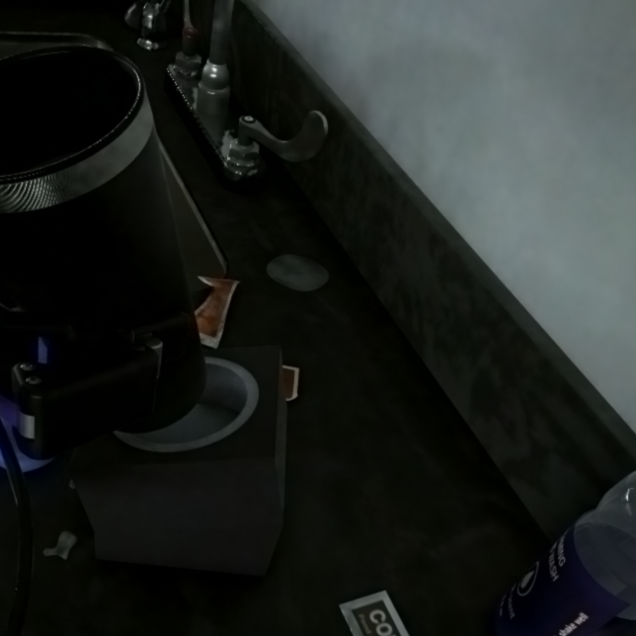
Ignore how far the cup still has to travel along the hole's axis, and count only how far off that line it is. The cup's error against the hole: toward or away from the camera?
Away
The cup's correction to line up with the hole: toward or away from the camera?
Toward
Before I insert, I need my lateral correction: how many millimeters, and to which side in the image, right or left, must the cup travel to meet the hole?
17.0 mm, right
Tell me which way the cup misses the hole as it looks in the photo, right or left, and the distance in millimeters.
Left, 17.0 millimeters
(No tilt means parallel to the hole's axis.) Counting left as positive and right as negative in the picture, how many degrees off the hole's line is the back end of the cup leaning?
4.9°
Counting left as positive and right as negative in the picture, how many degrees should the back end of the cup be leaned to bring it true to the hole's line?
-4.9°
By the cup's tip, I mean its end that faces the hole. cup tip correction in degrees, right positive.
-4.9
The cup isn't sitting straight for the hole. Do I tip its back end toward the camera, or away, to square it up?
Away
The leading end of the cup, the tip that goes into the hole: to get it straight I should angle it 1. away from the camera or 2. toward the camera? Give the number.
2
